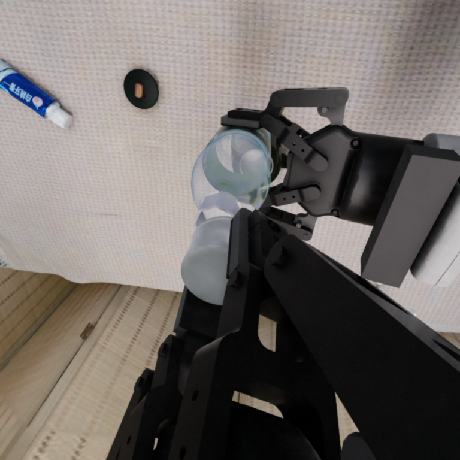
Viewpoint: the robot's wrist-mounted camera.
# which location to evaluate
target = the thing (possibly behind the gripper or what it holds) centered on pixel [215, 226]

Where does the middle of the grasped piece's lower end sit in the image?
(227, 247)

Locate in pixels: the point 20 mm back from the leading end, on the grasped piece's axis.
(219, 276)

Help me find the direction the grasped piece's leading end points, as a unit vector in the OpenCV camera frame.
[0.16, -0.53, 0.83]

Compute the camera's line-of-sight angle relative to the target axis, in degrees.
33.4 deg

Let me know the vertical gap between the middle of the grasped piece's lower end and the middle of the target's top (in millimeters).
32 mm

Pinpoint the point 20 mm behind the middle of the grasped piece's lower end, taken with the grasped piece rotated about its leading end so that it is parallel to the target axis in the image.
(220, 276)

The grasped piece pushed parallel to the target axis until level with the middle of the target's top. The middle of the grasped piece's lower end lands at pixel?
(234, 214)

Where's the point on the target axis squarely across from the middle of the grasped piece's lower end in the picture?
(204, 259)

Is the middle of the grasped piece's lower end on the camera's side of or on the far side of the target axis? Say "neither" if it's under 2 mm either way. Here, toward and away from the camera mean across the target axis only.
camera's side

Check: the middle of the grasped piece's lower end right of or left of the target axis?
right
